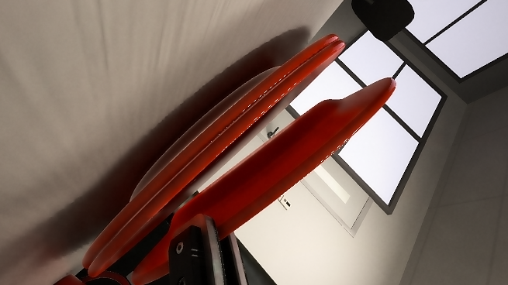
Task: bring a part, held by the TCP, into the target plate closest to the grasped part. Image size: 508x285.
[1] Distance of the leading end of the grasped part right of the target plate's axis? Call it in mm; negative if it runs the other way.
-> 13.3
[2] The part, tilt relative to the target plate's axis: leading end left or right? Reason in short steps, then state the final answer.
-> Leading end at (249, 155)
20 mm back along its center line: (262, 172)
If it were straight, that would be at (264, 171)
The difference has a component of 2.1 px left
At about 1.08 px/mm, that's 2.1 / 1.08 = 1.9 mm
Its back end leans asin(1.9 / 20) = 5° that way, so its leading end points right
Answer: Right
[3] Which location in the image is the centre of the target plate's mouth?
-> (230, 155)
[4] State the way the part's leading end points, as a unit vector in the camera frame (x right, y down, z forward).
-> [-0.60, -0.79, 0.13]
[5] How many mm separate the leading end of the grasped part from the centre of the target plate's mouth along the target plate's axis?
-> 11.6 mm
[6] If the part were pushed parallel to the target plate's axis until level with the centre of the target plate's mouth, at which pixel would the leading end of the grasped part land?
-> (241, 146)
